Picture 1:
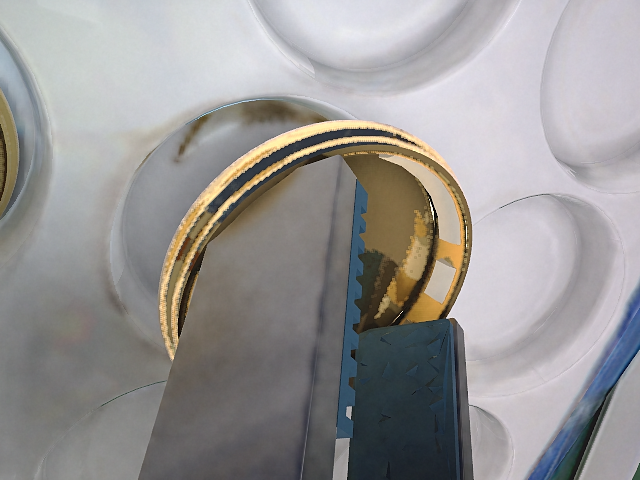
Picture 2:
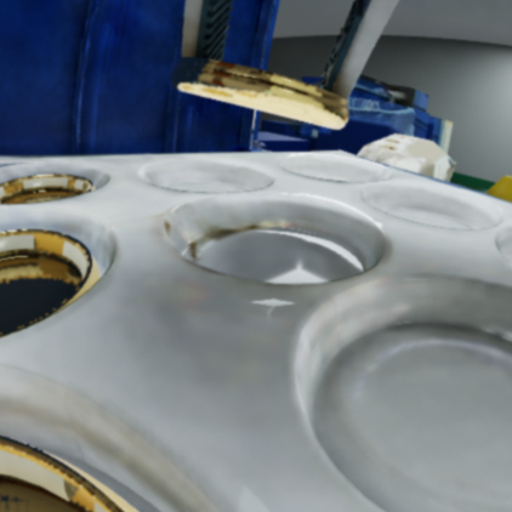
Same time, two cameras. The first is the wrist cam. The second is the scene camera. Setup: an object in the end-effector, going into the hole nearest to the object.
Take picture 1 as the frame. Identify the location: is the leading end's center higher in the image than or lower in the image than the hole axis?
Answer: higher
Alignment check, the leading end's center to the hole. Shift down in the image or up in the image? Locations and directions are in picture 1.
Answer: down
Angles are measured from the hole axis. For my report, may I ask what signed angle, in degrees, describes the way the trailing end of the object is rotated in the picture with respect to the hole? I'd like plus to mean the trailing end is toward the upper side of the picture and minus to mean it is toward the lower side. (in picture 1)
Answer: -6°
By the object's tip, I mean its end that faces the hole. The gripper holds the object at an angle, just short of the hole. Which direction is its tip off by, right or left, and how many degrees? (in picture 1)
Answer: Left, 5 degrees
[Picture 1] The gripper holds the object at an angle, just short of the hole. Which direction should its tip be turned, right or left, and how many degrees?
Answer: Right, 5 degrees
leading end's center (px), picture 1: (316, 268)
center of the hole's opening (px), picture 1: (270, 244)
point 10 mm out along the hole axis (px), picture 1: (280, 261)
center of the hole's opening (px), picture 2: (277, 224)
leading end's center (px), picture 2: (256, 108)
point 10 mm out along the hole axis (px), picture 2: (279, 198)
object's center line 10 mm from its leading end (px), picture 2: (263, 82)
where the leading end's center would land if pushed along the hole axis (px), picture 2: (246, 214)
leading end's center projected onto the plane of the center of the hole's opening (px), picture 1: (263, 198)
